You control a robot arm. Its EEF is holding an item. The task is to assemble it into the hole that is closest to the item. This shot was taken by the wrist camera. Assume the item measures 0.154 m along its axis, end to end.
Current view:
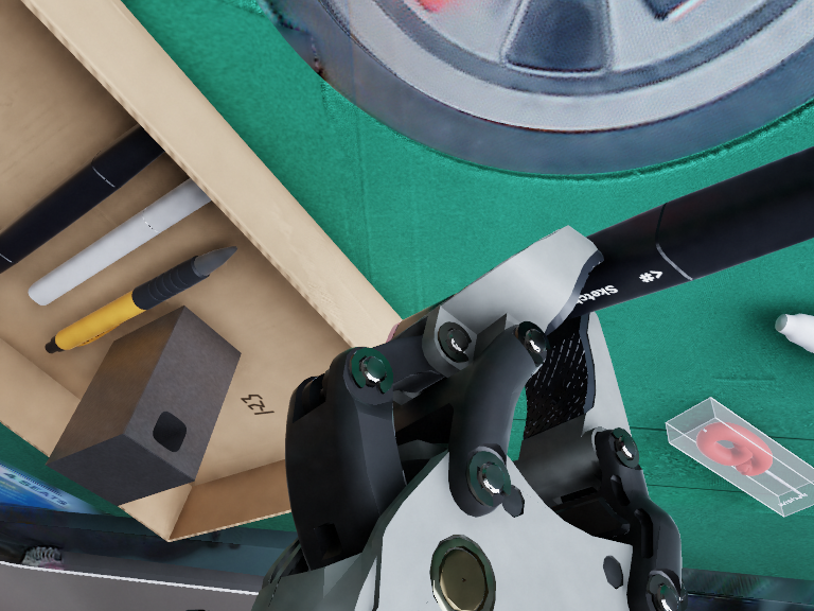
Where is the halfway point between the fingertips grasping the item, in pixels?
(538, 280)
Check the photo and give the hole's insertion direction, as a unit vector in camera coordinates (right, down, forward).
[-0.82, 0.34, 0.46]
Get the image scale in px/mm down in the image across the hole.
2.3
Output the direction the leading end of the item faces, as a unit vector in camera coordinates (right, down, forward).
[-0.52, 0.24, 0.82]
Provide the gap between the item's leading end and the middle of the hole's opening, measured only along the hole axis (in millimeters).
125.3
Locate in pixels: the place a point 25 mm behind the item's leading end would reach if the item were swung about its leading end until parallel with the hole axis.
(461, 320)
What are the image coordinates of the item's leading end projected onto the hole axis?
(400, 343)
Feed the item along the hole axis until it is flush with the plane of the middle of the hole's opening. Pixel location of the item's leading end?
(171, 431)
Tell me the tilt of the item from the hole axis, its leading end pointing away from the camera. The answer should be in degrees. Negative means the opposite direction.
27
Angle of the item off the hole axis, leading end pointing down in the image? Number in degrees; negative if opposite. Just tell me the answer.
0
